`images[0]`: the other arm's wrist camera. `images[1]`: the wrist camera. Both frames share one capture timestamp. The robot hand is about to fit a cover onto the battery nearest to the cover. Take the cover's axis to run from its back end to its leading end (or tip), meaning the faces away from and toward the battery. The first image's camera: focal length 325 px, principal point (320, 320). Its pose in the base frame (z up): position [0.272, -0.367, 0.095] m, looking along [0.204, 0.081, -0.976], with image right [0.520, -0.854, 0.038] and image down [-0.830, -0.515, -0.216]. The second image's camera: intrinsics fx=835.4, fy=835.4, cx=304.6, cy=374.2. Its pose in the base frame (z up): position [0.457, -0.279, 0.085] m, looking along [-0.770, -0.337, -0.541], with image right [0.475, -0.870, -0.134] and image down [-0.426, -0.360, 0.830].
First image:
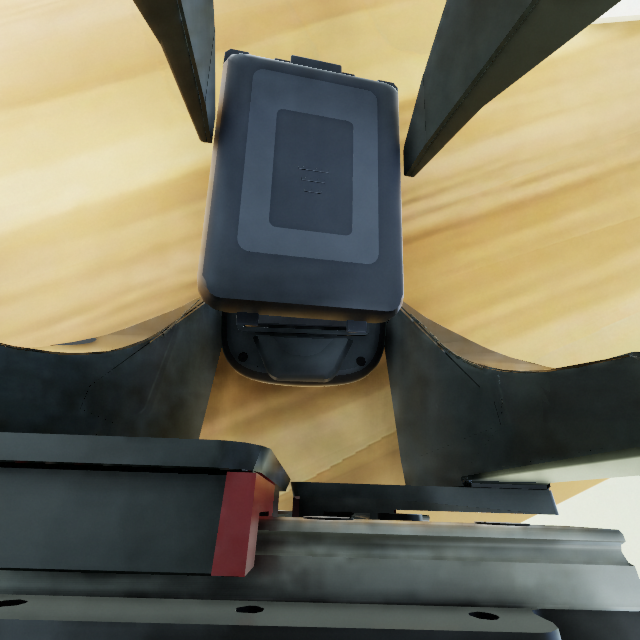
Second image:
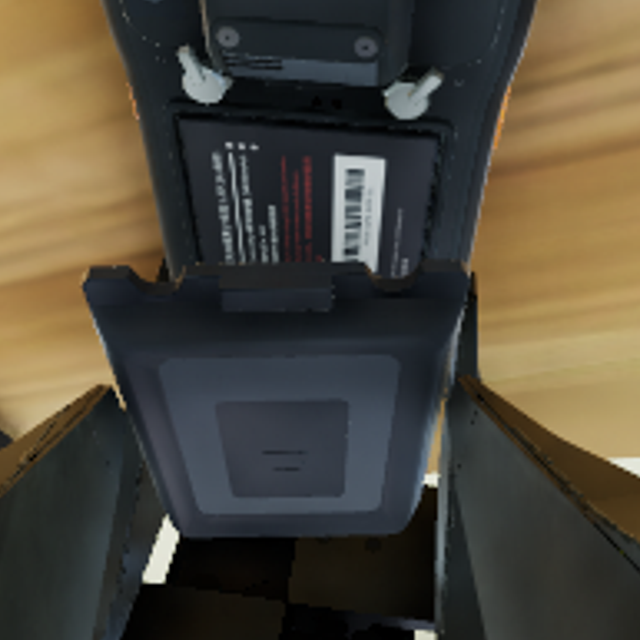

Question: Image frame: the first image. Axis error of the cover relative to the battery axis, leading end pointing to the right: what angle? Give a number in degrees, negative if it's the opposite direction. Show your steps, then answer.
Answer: Leading end at (309, 188)
10 mm back along its center line: (314, 167)
If it were straight, that would be at (309, 167)
The difference has a component of 5.2 px to the right
At about 3.51 px/mm, that's 5.2 / 3.51 = 1.5 mm
Its back end leans asin(1.5 / 10) = 9° that way, so its leading end points to the left
So: -9
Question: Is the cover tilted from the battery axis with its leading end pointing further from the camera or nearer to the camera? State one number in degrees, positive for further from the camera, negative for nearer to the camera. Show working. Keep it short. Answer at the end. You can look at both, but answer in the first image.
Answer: Leading end at (309, 188)
10 mm back along its center line: (314, 167)
If it were straight, that would be at (309, 167)
The difference has a component of 0.1 px further from the camera
At about 3.07 px/mm, that's 0.1 / 3.07 = 0.0 mm
Its back end leans asin(0.0 / 10) = 0° that way
So: 0
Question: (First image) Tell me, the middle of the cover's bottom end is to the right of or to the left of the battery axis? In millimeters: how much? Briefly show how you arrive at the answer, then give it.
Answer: Leading end at (309, 188), battery at (307, 243)
Gap along the axis ≈ 39.4 mm
Pushed straight on, it lands at (308, 244)
Its miss has a component of 1.0 px to the right
Scale that way ≈ 2.31 px/mm
Offset = 1.0 / 2.31 = 0.4 mm
So: right, 0.4 mm
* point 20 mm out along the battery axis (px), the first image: (307, 220)
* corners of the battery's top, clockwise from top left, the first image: (256, 166), (365, 173), (364, 329), (242, 324)
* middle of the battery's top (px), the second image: (309, 261)
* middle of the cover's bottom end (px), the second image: (285, 414)
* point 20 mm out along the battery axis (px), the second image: (296, 334)
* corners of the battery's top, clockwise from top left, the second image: (176, 119), (444, 142), (406, 365), (215, 345)
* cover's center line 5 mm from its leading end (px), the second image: (285, 436)
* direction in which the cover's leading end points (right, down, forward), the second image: [-0.01, -0.83, 0.55]
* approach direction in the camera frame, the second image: [0.13, -0.83, 0.54]
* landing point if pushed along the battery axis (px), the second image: (311, 262)
